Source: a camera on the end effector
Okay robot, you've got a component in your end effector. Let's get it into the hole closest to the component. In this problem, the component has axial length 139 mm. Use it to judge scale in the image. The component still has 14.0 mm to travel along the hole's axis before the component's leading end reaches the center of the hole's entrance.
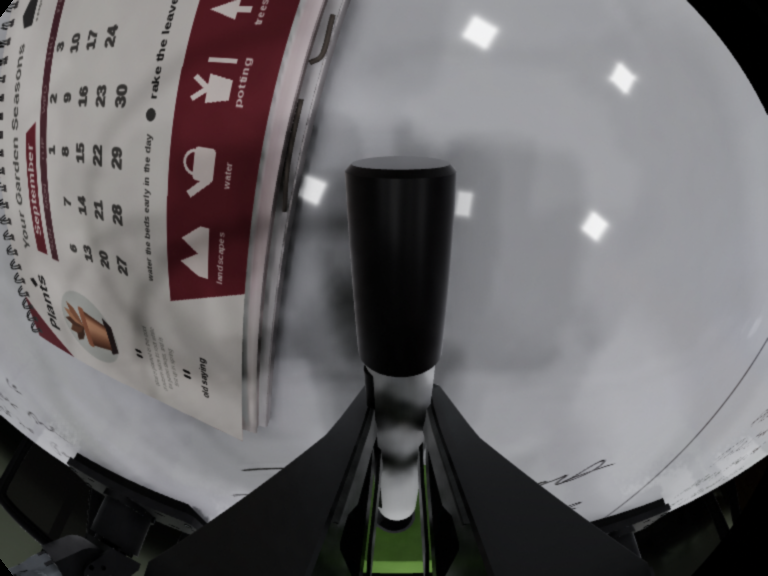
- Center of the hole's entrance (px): [393, 515]
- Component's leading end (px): [396, 505]
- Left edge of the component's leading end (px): [378, 504]
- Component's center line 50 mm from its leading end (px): [398, 452]
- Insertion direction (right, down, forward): [0.03, 0.87, 0.50]
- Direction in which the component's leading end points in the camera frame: [0.02, 0.86, 0.50]
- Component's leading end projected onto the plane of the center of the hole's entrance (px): [396, 514]
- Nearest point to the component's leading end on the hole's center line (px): [393, 505]
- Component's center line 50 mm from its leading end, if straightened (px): [397, 451]
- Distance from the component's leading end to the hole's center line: 1.5 mm
